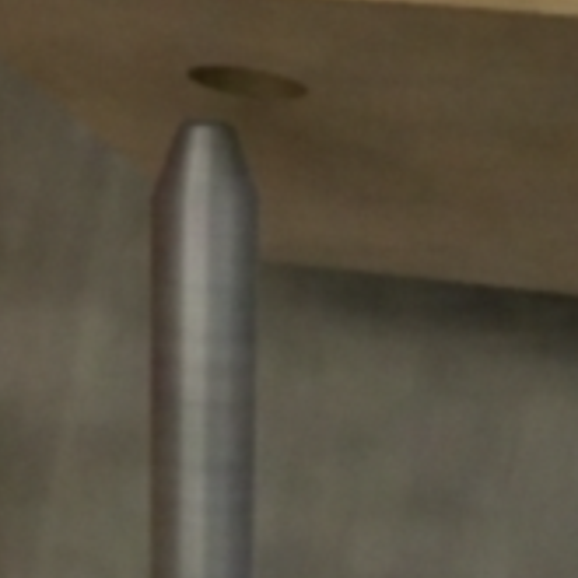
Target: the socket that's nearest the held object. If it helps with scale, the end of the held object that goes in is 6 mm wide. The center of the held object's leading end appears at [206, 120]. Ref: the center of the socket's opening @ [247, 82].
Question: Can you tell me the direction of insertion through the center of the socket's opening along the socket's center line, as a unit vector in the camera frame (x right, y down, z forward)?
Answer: [0.14, -0.99, -0.08]
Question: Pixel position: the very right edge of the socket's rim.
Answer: [308, 92]
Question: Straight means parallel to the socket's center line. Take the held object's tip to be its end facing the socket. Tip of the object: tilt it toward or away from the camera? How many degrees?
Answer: Away, 13°
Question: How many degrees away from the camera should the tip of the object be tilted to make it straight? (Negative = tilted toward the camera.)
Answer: 13°
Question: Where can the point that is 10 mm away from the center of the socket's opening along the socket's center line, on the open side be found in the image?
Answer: [222, 267]
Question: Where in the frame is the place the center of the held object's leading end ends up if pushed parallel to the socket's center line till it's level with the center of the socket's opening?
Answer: [212, 74]
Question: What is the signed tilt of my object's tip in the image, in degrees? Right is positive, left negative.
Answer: -7°
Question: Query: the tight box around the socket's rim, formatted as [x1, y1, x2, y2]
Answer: [186, 65, 308, 98]
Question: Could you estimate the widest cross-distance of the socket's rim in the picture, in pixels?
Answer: 123 px
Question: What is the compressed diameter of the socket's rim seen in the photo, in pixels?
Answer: 28 px
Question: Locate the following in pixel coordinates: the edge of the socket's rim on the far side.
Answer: [245, 96]
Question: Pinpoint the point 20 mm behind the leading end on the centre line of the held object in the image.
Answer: [202, 487]
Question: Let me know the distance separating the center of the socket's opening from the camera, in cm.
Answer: 13.2 cm
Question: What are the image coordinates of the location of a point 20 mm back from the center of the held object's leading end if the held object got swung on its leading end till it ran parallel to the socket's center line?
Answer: [156, 489]
